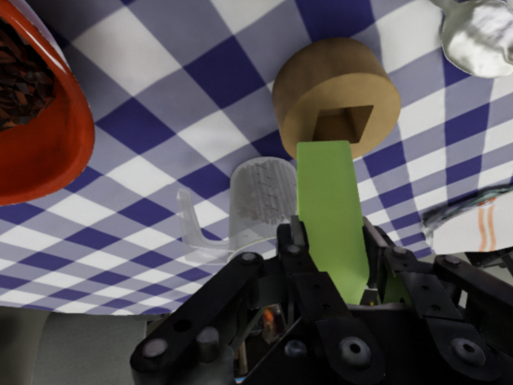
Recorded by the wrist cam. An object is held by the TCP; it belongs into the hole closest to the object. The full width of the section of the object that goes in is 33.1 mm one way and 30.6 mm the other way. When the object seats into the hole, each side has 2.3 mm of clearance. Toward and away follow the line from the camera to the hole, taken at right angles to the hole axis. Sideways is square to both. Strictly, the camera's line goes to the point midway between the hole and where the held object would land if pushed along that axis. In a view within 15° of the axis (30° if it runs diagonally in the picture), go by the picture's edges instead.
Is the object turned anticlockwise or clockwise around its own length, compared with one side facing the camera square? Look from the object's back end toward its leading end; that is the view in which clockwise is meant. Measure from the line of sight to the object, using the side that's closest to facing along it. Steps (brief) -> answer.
Across its leading end, its midline runs from (297, 155) to (345, 154)
Square to the camera, that would run from (297, 157) to (345, 152)
So it's rolled about 7° clockwise
So: Clockwise
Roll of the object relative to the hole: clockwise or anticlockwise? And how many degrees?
6 degrees anticlockwise
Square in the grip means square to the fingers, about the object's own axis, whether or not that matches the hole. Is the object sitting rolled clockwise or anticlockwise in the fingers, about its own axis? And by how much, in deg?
5 degrees anticlockwise
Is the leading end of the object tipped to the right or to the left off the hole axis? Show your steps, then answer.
Leading end at (321, 155)
50 mm back along its center line: (327, 224)
If it were straight, that would be at (343, 221)
The difference has a component of 15.8 px to the left
At about 1.8 px/mm, that's 15.8 / 1.8 = 8.8 mm
Its back end leans asin(8.8 / 50) = 10° that way, so its leading end points to the right
So: Right
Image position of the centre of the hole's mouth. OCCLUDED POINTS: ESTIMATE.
(340, 127)
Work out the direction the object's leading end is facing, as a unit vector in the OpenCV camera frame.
[0.00, -0.83, 0.56]
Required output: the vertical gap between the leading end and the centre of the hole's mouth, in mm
19.2
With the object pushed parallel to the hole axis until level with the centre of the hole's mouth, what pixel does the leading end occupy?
(314, 134)
